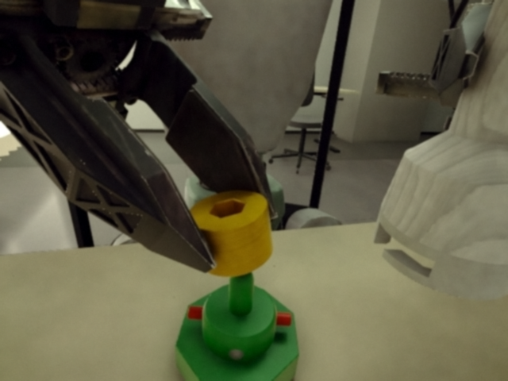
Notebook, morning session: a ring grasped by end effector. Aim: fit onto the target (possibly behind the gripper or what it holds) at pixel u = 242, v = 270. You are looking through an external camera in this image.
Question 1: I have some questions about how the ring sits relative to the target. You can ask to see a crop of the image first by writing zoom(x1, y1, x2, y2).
zoom(160, 180, 280, 300)
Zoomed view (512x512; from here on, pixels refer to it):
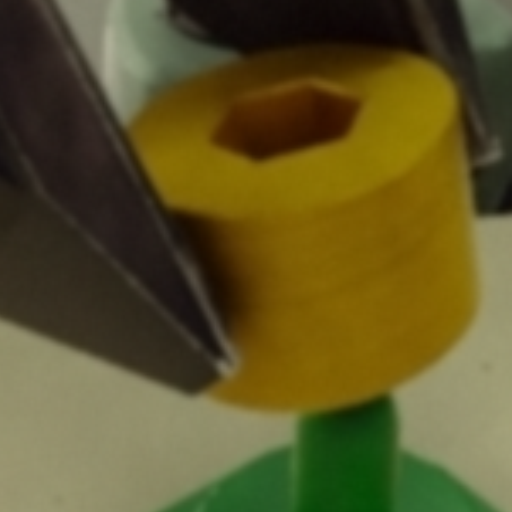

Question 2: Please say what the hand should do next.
Tilt the ring's top 11° to the right, pivoting on its leading end. Move the ring 3 mm to the right and 1 mm toward the viewer. Then guide it straight on.

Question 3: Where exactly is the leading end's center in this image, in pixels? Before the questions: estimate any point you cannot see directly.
[322, 301]

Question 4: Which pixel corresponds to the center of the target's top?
[350, 385]

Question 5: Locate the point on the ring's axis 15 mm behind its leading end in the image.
[290, 140]

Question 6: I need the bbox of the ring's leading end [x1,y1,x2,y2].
[162, 211, 482, 416]

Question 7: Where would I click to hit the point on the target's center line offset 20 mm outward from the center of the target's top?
[362, 173]

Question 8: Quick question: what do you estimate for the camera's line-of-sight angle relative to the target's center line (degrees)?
50°

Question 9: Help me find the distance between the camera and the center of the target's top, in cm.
10.1 cm

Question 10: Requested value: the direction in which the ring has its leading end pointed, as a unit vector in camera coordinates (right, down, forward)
[0.13, 0.90, 0.41]

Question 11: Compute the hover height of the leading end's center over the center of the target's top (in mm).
7 mm

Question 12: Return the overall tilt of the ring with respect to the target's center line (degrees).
11°
